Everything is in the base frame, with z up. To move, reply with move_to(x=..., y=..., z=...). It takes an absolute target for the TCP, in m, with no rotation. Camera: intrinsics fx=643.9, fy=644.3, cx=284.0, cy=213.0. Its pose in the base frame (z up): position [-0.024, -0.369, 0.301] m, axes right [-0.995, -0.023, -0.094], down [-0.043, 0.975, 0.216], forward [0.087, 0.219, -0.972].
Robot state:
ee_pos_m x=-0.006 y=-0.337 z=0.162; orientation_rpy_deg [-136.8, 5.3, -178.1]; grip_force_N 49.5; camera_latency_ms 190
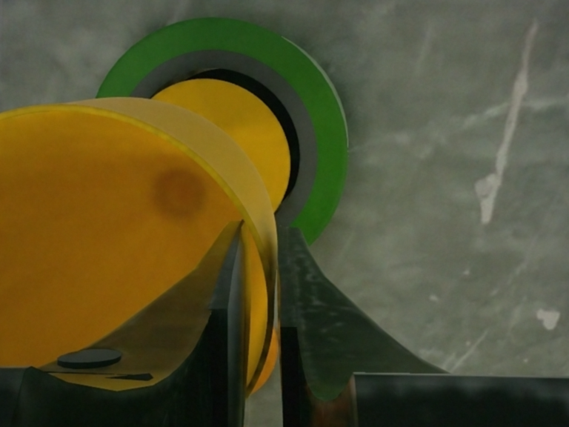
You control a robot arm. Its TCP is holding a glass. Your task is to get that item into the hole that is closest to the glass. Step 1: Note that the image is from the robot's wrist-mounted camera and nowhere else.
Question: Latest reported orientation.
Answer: [-136.8, 5.3, -178.1]
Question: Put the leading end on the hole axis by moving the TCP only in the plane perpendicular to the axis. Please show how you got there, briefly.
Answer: Now at x=-0.006 y=-0.337 z=0.162
Move by x=-0.003 y=-0.003 z=0.000
x: -0.006 - 0.003 = -0.009
y: -0.337 - 0.003 = -0.340
z: 0.162 + 0.000 = 0.162
Answer: move_to(x=-0.009, y=-0.340, z=0.162)
